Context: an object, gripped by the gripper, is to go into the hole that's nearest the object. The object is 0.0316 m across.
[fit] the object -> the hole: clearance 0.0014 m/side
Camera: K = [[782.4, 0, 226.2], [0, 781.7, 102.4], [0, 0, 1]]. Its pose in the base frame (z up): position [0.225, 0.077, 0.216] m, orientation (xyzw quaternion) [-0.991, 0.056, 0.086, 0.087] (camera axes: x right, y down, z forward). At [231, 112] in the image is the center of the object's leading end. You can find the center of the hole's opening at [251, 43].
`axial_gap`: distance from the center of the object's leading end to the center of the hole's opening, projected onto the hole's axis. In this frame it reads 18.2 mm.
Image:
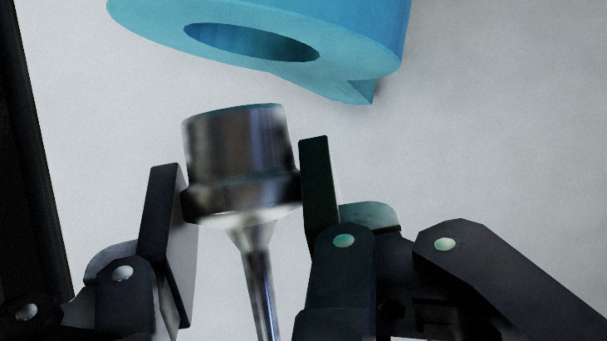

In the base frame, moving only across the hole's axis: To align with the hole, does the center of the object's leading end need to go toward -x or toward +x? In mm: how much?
1 mm +x
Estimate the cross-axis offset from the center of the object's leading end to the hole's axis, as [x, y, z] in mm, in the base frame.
[0.7, -0.2, -2.7]
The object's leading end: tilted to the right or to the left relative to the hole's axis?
left
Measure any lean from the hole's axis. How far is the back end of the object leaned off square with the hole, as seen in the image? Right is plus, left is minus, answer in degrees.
21°
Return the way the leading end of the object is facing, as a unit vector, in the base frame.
[-0.05, 1.00, 0.06]
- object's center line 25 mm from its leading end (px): [248, 214]
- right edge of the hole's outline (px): [319, 57]
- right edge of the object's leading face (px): [284, 104]
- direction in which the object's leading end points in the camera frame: [-0.16, -0.98, 0.13]
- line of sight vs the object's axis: 83°
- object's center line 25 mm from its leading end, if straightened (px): [211, 214]
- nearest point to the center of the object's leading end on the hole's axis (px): [236, 114]
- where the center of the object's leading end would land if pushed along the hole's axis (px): [246, 40]
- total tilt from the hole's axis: 21°
